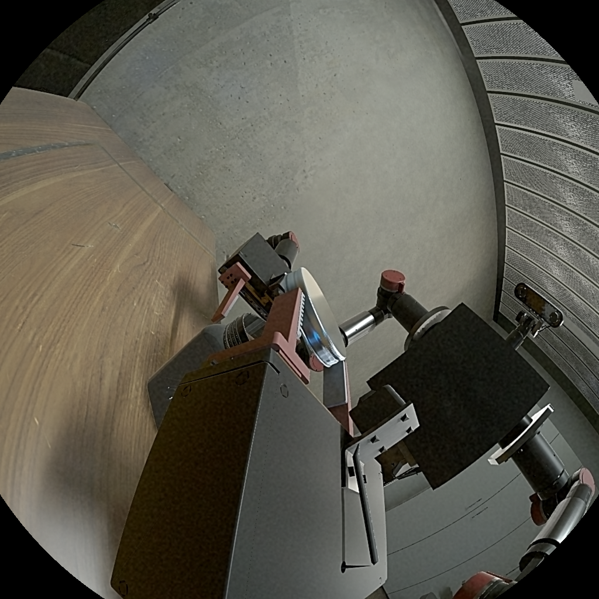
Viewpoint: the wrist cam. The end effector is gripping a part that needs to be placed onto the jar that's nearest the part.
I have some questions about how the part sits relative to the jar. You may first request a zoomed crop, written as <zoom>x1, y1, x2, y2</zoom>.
<zoom>210, 240, 390, 420</zoom>
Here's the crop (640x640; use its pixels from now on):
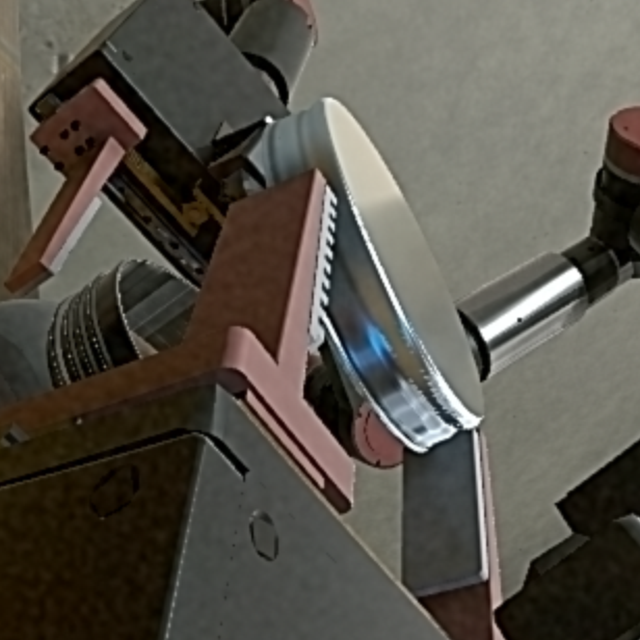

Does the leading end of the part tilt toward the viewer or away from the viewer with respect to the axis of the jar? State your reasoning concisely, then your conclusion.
If it were straight, the part would be seen about 82° from end-on
It's seen about 78° from end-on
Its tail end leans 82 - 78 = 4° toward the viewer, so its leading end points away from the viewer
=> Away

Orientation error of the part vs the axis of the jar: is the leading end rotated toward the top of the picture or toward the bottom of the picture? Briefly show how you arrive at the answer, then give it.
Leading end at (350, 287)
10 mm back along its center line: (389, 269)
If it were straight, that would be at (384, 261)
The difference has a component of 9.2 px toward the bottom of the picture
At about 4.36 px/mm, that's 9.2 / 4.36 = 2.1 mm
Its tail end leans asin(2.1 / 10) = 12° that way, so its leading end points toward the top of the picture
=> Up
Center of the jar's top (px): (226, 381)
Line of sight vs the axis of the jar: 71°
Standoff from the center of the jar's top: 37.9 mm
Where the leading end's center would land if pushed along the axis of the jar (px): (226, 382)
